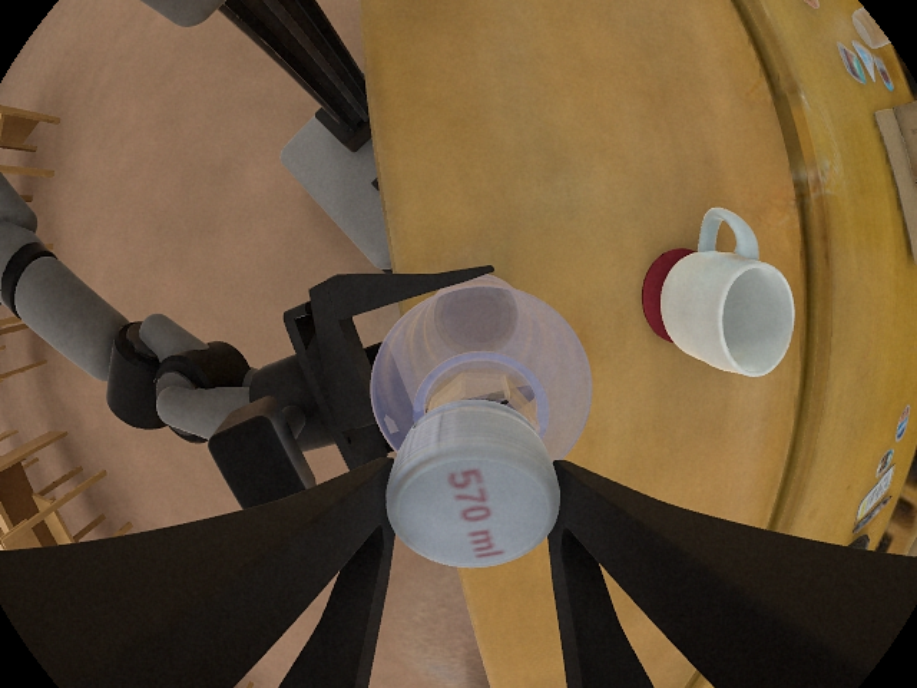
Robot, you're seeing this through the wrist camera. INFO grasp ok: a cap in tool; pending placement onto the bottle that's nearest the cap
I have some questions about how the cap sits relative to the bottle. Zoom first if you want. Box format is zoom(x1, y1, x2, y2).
zoom(360, 330, 630, 600)
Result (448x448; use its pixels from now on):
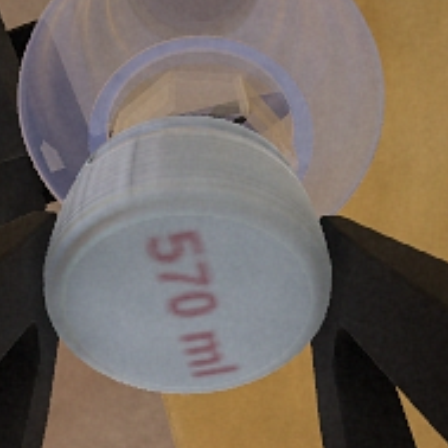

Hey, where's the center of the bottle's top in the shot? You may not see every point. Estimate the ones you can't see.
[200, 192]

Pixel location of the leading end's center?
[186, 218]

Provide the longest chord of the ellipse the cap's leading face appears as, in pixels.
235 px

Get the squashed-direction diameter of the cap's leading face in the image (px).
189 px

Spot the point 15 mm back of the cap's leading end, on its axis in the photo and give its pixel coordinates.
[187, 292]

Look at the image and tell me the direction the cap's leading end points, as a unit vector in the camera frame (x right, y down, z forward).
[0.02, -0.29, 0.96]

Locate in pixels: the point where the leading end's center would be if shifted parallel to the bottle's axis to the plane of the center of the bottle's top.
[186, 211]

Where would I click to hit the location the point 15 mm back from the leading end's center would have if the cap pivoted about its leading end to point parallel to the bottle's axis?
[185, 283]

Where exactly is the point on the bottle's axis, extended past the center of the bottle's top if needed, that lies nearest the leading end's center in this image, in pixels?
[200, 199]

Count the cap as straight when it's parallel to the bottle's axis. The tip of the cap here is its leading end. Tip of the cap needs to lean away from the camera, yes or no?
Yes

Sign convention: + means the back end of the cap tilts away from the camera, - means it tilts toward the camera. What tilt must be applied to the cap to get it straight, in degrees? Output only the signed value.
-5

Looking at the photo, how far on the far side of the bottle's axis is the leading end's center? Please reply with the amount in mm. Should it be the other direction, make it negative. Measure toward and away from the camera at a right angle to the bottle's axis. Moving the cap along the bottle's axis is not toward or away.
2.9

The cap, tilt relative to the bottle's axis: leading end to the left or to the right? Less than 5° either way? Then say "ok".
ok
